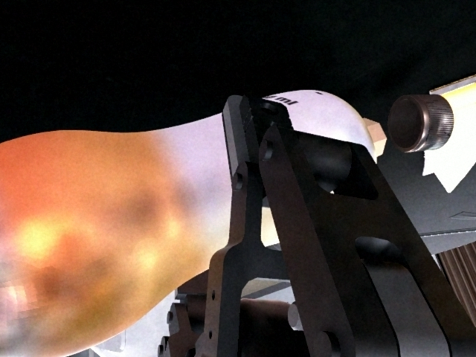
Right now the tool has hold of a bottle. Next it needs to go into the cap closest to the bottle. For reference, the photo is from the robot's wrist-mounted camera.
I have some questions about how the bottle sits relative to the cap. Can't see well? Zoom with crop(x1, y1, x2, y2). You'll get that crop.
crop(330, 80, 450, 200)
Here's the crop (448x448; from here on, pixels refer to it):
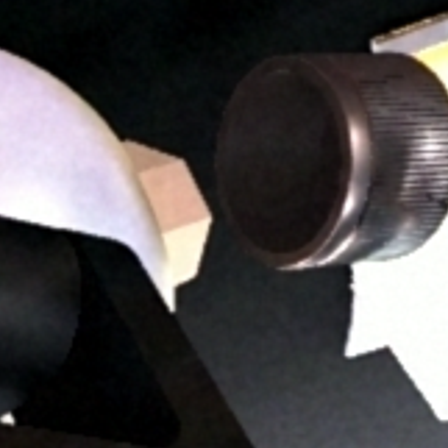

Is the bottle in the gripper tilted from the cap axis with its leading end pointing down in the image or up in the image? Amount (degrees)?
Up, 8 degrees

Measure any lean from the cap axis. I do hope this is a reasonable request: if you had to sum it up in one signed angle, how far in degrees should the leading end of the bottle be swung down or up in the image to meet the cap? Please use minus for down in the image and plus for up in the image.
-8°

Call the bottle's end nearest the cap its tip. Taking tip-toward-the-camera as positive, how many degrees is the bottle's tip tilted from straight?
-26 degrees

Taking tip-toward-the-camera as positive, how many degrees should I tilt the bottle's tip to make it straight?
26 degrees

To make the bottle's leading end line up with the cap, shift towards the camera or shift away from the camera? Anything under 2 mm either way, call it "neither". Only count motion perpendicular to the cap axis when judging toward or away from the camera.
Towards

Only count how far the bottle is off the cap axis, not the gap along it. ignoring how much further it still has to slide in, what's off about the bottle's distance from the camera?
it's too far

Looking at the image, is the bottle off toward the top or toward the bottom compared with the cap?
It's off toward the bottom of the image.

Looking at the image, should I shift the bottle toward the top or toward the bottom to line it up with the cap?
Shift it toward the top of the image.
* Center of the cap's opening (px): [279, 162]
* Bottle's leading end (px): [137, 220]
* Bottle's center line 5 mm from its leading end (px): [119, 226]
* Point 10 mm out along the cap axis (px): [218, 165]
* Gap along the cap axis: 1.12 cm
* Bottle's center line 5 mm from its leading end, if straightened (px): [108, 222]
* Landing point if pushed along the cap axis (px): [200, 217]
